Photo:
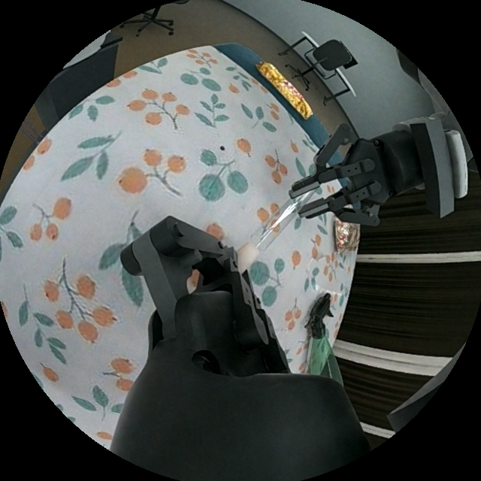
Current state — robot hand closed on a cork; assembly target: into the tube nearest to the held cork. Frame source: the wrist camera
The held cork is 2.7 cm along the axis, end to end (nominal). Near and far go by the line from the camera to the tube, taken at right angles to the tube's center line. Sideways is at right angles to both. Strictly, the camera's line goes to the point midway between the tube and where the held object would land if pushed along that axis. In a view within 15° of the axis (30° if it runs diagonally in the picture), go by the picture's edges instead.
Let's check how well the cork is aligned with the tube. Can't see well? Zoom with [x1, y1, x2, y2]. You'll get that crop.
[210, 190, 310, 290]
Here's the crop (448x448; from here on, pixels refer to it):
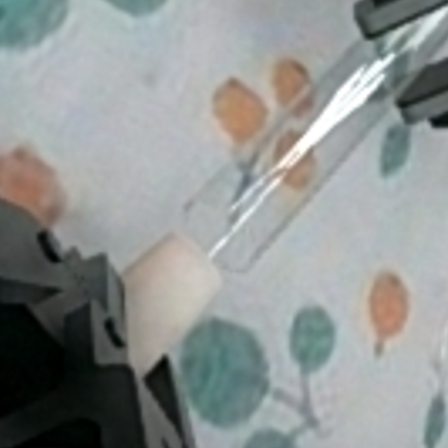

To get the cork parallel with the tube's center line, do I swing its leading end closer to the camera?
no

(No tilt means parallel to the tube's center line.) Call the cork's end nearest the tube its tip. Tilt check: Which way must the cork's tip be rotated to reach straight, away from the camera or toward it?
The tip must be rotated 12° away from the camera.

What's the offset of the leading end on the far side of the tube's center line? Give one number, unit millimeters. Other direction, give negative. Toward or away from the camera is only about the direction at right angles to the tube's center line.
3

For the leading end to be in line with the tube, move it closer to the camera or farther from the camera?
closer
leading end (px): (195, 259)
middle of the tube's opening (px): (216, 236)
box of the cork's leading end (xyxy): [167, 231, 223, 287]
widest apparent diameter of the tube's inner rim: 82 px
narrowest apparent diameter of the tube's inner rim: 44 px
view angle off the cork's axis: 72°
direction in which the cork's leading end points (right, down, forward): [0.70, -0.66, 0.28]
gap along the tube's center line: 6 mm
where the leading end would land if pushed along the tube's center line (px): (211, 243)
